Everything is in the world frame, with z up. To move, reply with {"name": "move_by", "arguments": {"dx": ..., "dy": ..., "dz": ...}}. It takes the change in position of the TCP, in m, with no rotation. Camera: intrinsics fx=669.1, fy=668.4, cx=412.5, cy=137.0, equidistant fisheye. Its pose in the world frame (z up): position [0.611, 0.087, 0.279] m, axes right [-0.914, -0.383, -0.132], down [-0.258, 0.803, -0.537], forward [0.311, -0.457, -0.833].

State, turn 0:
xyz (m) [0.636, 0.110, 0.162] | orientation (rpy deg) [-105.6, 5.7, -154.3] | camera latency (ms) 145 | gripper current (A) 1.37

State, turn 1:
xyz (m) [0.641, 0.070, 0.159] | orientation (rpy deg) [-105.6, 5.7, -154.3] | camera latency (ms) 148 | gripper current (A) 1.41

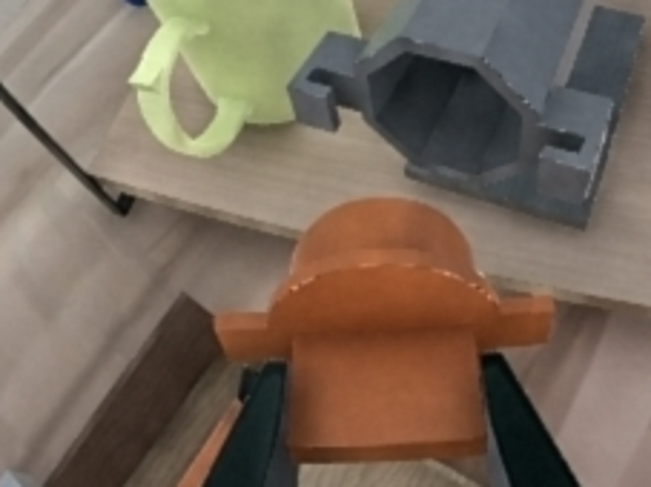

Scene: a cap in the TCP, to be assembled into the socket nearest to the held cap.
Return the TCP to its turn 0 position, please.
{"name": "move_by", "arguments": {"dx": -0.005, "dy": 0.040, "dz": 0.003}}
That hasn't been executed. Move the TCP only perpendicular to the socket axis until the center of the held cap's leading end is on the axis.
{"name": "move_by", "arguments": {"dx": 0.002, "dy": 0.000, "dz": 0.000}}
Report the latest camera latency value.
148 ms
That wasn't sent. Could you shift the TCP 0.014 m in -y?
{"name": "move_by", "arguments": {"dx": 0.000, "dy": -0.014, "dz": 0.000}}
